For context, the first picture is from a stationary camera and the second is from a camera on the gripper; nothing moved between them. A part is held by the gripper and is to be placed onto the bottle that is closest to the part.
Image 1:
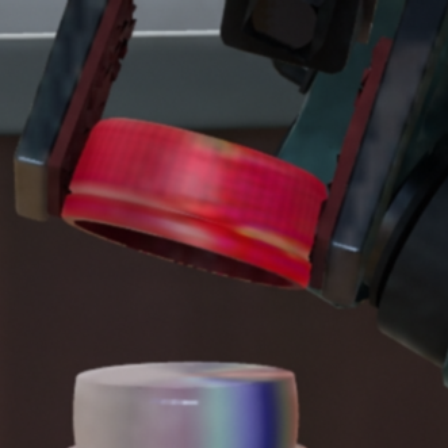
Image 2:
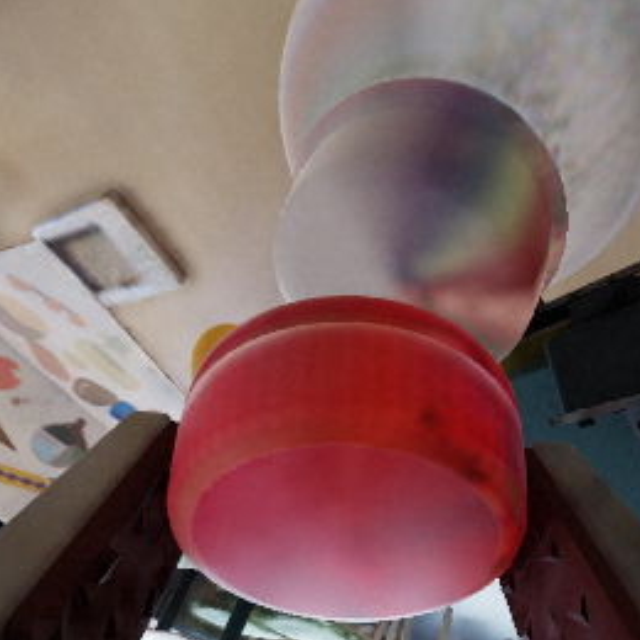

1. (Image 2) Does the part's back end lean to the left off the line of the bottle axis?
No
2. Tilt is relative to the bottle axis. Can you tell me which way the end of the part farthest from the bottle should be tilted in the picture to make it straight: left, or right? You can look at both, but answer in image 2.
Left
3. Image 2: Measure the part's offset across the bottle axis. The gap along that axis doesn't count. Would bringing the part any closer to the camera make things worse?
No
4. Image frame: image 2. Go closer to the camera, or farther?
Closer.
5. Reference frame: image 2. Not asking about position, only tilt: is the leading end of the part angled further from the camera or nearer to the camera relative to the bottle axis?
Further
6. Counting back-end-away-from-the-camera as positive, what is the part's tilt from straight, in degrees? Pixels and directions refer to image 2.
-15 degrees
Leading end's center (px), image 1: (183,253)
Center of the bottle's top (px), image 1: (185,375)
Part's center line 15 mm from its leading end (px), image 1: (209,164)
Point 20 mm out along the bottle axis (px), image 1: (183,253)
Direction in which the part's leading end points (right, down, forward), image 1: [-0.28, 0.96, -0.06]
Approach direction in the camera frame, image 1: [0.01, 0.99, 0.11]
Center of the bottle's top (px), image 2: (395,295)
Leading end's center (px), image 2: (350,437)
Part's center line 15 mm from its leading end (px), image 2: (344,533)
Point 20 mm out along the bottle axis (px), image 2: (348,411)
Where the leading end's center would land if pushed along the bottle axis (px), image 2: (395,323)
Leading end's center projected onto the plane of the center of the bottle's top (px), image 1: (184,379)
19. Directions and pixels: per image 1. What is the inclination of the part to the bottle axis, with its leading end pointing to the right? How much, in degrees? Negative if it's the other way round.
-17
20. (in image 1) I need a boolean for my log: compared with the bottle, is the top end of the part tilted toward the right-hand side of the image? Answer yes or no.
yes
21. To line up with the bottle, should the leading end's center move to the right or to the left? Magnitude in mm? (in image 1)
0 mm
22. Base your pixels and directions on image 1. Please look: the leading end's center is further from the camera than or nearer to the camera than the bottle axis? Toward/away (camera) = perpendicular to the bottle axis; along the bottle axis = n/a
Nearer
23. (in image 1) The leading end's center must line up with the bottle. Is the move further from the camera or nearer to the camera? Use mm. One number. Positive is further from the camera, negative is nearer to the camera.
5
